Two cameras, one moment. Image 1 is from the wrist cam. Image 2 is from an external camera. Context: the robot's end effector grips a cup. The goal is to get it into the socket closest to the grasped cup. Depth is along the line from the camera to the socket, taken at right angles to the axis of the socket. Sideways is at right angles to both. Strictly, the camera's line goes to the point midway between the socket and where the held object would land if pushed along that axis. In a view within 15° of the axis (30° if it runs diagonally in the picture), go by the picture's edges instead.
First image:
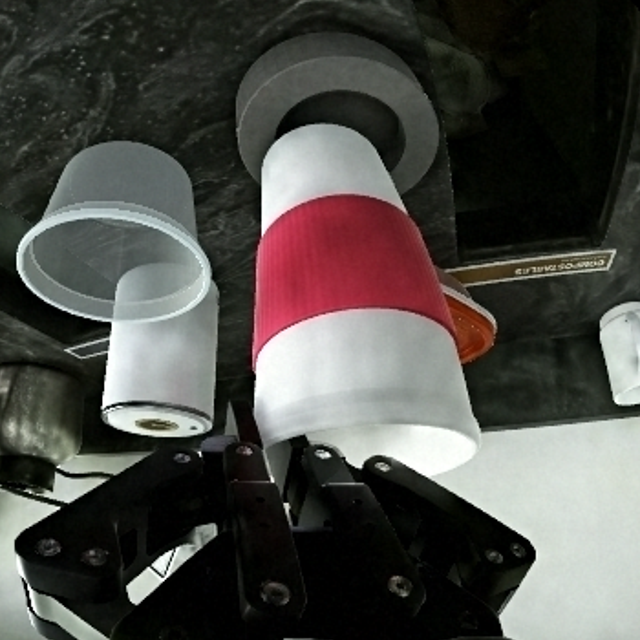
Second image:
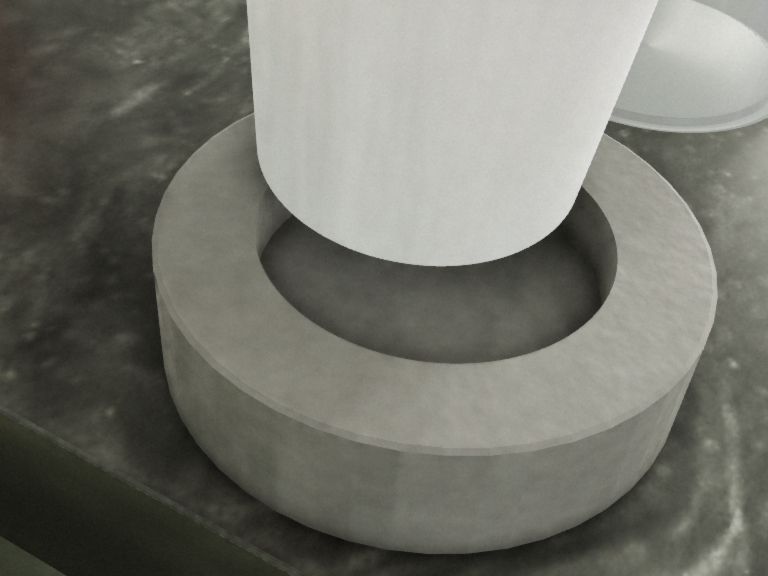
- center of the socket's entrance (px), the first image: (341, 144)
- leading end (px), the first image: (322, 172)
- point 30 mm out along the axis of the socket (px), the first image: (351, 182)
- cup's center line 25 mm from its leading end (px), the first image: (329, 201)
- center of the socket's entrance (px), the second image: (436, 230)
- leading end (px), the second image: (419, 153)
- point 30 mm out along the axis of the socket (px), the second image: (454, 100)
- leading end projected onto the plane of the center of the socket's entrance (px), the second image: (417, 168)
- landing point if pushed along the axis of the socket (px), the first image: (321, 167)
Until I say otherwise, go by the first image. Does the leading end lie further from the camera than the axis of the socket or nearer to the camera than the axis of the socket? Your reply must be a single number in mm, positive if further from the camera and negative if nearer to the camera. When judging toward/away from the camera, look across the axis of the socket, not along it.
14.7
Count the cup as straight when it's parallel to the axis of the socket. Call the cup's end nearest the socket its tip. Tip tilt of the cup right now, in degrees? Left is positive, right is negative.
+2°
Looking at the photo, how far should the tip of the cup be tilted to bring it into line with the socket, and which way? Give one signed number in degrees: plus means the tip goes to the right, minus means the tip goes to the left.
2°
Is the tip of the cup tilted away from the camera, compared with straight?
Yes
